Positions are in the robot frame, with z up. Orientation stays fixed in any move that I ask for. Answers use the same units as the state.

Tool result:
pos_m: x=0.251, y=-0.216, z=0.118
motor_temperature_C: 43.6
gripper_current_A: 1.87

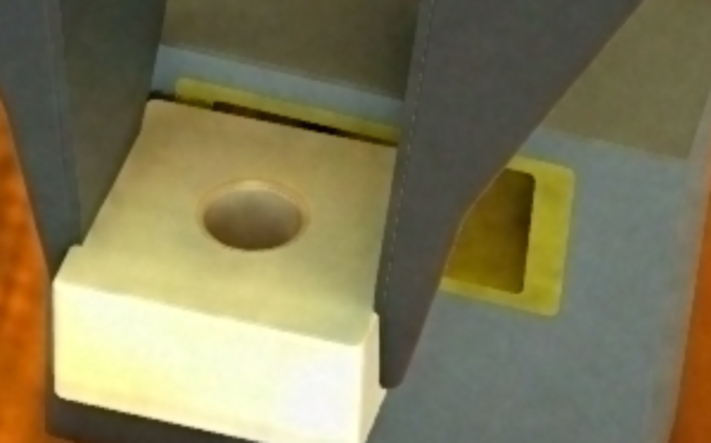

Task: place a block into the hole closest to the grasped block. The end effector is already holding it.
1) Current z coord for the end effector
0.118 m
